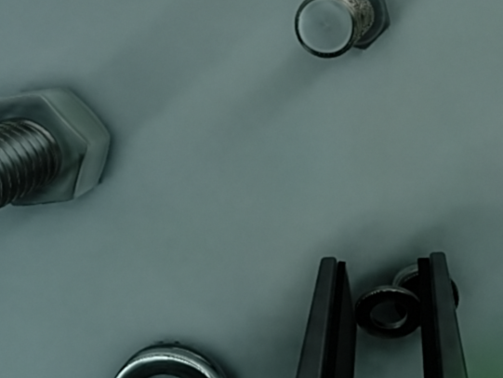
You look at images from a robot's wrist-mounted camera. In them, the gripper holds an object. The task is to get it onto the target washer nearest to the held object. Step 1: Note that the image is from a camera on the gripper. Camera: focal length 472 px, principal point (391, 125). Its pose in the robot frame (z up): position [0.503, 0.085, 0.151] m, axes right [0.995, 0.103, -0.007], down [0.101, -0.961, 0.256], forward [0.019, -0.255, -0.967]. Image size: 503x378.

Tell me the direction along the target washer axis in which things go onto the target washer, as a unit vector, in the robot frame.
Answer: [0.00, 0.00, -1.00]
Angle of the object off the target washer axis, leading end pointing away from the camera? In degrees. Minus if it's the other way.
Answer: -11
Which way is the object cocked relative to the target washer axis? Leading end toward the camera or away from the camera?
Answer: toward
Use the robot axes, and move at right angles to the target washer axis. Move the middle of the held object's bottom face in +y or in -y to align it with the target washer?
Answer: +y
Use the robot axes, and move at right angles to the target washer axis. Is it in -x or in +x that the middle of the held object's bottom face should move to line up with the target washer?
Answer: +x
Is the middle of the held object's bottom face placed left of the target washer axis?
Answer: yes
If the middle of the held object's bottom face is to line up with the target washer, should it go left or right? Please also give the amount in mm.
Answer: right, 11.2 mm
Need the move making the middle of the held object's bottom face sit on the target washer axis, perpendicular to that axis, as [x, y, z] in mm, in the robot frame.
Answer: [11.1, 1.4, 0.0]
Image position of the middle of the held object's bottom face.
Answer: (388, 310)
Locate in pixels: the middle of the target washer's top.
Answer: (426, 300)
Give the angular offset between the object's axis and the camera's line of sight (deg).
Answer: 48 degrees
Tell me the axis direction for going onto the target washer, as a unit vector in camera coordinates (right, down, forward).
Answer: [0.01, -0.26, 0.97]
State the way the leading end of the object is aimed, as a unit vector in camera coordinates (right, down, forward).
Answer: [0.01, -0.44, 0.90]
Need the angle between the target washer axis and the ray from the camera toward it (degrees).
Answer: 35 degrees
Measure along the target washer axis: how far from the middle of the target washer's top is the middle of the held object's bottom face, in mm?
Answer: 4.5 mm
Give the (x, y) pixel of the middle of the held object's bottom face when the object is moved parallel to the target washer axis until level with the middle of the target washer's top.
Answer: (388, 300)
